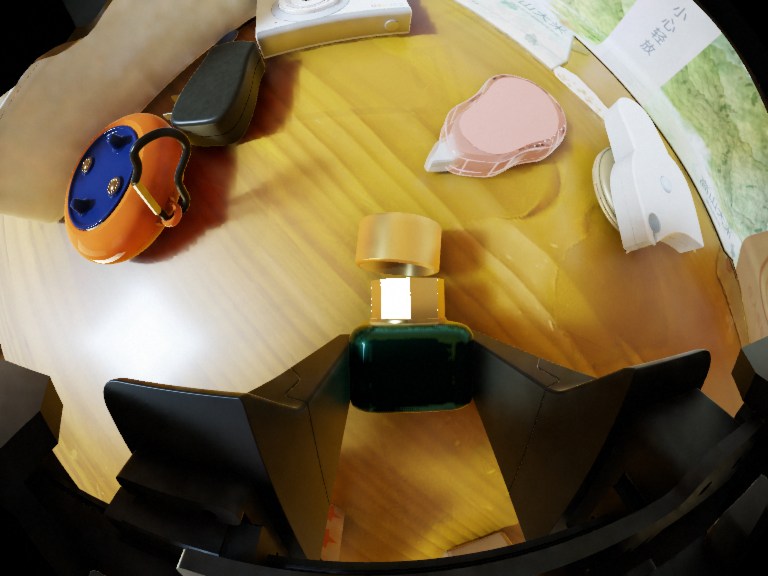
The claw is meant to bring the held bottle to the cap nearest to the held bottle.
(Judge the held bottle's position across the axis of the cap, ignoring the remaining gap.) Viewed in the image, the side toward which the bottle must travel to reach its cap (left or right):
Left

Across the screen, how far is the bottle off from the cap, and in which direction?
4 mm to the right

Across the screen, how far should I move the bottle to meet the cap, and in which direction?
4 mm to the left

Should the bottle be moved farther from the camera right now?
Yes

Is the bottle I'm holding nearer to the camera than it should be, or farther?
It's nearer than it should be.

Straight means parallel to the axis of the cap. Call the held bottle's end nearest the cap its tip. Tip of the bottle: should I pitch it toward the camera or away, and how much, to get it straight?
Away, 3°

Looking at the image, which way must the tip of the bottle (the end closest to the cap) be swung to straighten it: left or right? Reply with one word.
right
